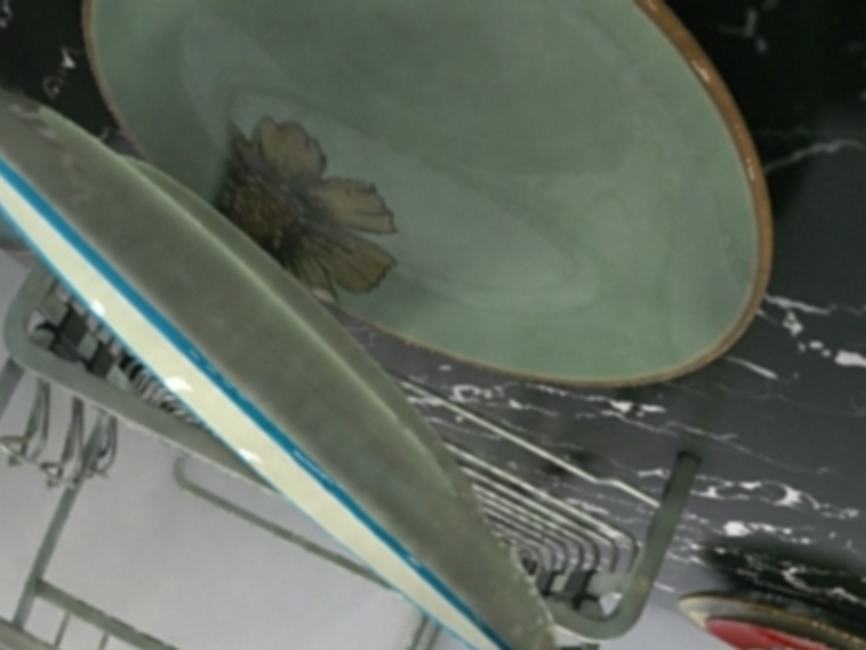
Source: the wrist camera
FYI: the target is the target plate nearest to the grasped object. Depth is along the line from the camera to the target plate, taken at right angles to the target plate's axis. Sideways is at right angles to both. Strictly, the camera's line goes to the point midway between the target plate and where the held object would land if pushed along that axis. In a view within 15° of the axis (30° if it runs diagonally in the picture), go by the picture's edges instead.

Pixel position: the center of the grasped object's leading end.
[282, 358]
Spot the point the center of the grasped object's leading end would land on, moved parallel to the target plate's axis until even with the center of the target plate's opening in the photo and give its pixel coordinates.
[377, 204]
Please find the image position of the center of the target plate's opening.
[381, 188]
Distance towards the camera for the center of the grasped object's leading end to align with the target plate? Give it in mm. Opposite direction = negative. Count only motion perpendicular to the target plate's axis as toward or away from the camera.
+8
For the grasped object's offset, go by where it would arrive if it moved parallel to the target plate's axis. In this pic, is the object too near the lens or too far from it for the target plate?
Too far
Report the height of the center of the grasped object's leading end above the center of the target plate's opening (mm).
51 mm
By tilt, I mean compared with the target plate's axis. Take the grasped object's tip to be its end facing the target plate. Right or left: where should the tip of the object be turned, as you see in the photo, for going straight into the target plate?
left
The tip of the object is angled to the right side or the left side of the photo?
It is angled to the right side.
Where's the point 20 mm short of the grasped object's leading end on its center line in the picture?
[228, 417]
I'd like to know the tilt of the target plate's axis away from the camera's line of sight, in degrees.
60 deg
